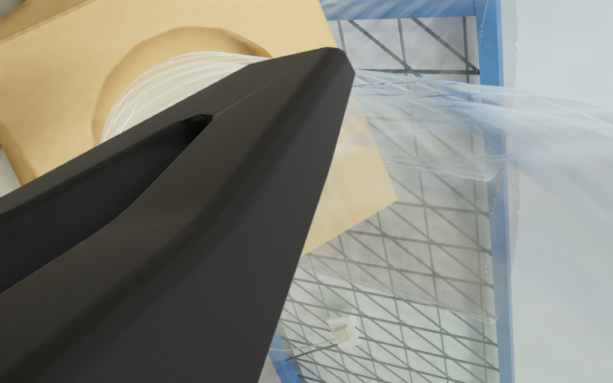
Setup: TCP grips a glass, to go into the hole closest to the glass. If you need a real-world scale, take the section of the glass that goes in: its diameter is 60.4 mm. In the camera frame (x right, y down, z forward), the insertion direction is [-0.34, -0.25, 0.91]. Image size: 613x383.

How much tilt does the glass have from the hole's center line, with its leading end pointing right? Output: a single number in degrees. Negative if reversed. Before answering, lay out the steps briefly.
Leading end at (207, 155)
50 mm back along its center line: (270, 222)
If it were straight, that would be at (254, 205)
The difference has a component of 16.7 px right
At about 4.77 px/mm, that's 16.7 / 4.77 = 3.5 mm
Its tail end leans asin(3.5 / 50) = 4° that way, so its leading end points left
So: -4
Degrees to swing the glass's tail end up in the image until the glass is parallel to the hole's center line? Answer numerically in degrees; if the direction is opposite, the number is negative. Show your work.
Leading end at (207, 155)
50 mm back along its center line: (270, 222)
If it were straight, that would be at (254, 205)
The difference has a component of 19.3 px down in the image
At about 4.68 px/mm, that's 19.3 / 4.68 = 4.1 mm
Its tail end leans asin(4.1 / 50) = 5° that way, so its leading end points up in the image
So: 5
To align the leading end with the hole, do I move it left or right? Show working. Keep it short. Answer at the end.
Leading end at (207, 155), hole at (202, 134)
Gap along the axis ≈ 18.7 mm
Pushed straight in, it lands at (195, 143)
Its miss has a component of 7.3 px left
Scale that way ≈ 3.29 px/mm
Offset = 7.3 / 3.29 = 2.2 mm
So: Right
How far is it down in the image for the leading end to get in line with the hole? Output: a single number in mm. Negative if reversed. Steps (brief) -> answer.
Leading end at (207, 155), hole at (202, 134)
Gap along the axis ≈ 18.7 mm
Pushed straight in, it lands at (195, 143)
Its miss has a component of 9.0 px down in the image
Scale that way ≈ 3.24 px/mm
Offset = 9.0 / 3.24 = 2.8 mm
So: -2.8
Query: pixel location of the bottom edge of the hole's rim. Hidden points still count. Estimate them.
(207, 233)
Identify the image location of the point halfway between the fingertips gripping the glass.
(434, 298)
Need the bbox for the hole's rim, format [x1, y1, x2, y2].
[91, 26, 300, 233]
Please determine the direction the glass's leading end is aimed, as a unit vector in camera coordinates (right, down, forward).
[-0.40, -0.33, 0.86]
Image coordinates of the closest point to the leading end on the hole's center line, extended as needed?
(214, 145)
